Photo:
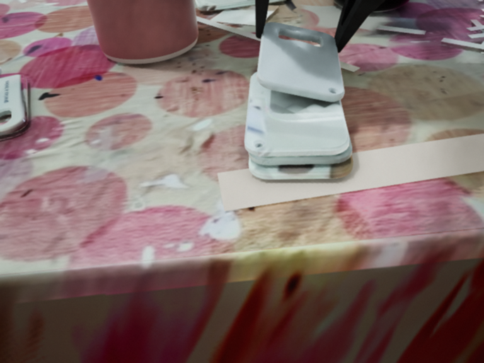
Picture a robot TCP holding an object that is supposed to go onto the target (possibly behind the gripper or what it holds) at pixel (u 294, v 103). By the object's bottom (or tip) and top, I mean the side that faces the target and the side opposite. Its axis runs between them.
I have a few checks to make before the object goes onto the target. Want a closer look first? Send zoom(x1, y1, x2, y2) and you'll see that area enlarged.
zoom(180, 0, 420, 240)
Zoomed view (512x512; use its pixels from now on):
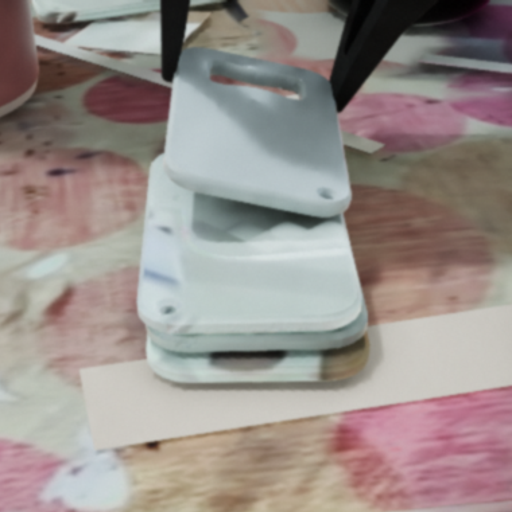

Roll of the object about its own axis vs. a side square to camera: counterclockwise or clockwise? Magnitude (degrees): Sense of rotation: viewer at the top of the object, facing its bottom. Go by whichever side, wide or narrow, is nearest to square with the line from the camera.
Counterclockwise, 8°

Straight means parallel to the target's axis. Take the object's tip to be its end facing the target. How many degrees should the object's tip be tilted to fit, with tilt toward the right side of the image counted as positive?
14°

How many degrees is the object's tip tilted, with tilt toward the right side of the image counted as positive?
-14°

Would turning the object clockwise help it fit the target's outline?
No.

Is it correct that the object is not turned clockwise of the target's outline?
No

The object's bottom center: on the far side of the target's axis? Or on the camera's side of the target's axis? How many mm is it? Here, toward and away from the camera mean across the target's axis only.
Far side, 29.9 mm

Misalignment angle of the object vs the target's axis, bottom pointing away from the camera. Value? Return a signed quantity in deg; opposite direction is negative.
+2

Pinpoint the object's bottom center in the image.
[253, 131]

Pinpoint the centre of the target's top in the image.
[243, 219]

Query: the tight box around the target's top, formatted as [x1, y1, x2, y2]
[138, 141, 362, 321]

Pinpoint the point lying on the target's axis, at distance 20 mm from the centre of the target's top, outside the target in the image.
[244, 143]

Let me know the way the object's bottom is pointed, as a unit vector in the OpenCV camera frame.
[-0.18, 0.72, 0.67]

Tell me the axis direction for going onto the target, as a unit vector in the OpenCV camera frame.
[0.07, 0.76, 0.64]

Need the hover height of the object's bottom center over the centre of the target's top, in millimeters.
9.0 mm

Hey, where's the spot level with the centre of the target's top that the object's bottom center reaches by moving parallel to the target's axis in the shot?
[253, 162]
